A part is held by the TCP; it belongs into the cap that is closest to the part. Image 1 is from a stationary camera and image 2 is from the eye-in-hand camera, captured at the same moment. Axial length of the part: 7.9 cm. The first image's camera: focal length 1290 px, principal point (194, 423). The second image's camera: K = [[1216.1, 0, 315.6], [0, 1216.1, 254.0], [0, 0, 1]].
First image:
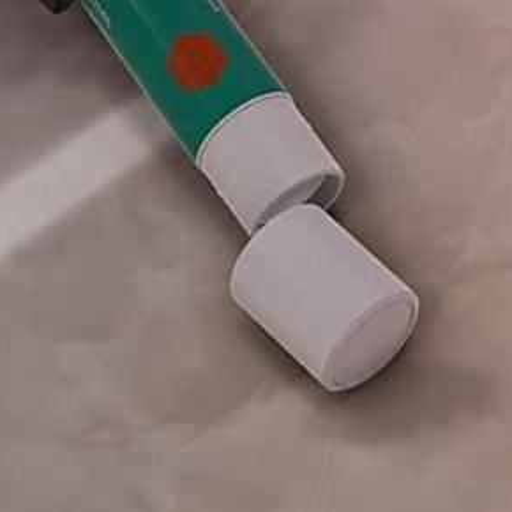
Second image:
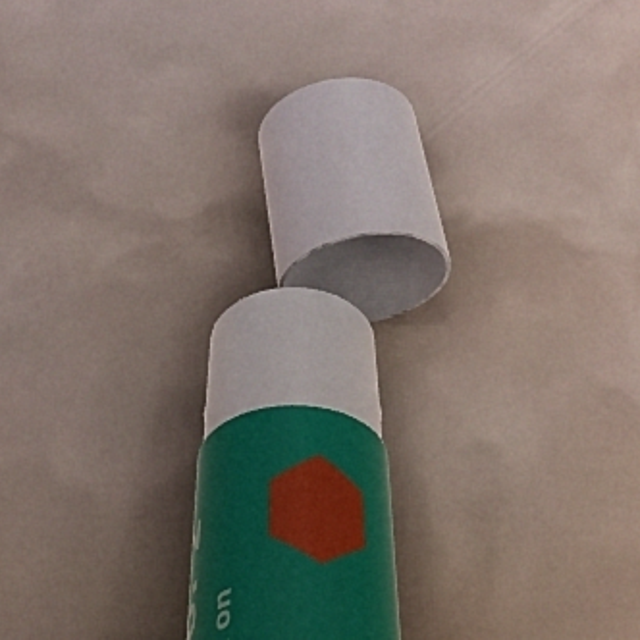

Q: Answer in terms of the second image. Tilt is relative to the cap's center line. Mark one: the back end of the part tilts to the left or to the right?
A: left
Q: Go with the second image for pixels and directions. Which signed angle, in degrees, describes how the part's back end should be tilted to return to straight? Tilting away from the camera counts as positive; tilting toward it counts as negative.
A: +12°
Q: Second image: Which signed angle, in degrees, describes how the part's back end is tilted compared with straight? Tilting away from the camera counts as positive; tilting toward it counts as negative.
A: -12°
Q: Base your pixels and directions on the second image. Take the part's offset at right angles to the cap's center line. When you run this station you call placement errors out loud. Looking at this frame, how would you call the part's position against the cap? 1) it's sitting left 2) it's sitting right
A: 1
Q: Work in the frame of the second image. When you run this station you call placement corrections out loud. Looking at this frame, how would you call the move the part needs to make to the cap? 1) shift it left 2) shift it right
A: 2
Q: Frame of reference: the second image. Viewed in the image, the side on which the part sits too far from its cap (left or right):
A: Left
